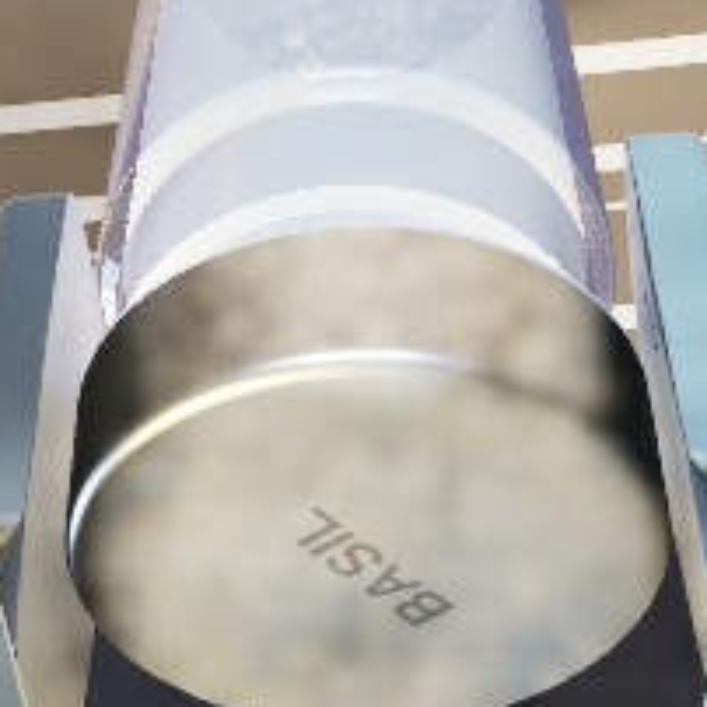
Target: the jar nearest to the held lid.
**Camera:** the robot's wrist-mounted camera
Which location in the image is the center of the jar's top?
(355, 304)

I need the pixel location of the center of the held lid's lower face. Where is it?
(362, 419)

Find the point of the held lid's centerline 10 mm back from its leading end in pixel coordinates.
(366, 524)

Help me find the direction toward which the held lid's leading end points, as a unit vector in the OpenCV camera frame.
[0.01, -0.63, 0.78]

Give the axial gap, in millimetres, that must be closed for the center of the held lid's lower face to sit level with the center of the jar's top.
12.7 mm

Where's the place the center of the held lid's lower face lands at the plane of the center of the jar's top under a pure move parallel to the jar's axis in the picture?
(360, 321)

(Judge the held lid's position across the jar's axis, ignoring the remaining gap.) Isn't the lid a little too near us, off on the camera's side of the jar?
No

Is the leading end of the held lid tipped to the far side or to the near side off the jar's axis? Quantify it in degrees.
11.2 degrees to the near side

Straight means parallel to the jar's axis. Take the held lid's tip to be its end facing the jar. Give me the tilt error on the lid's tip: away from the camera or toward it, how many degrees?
Toward the camera, 11.2°
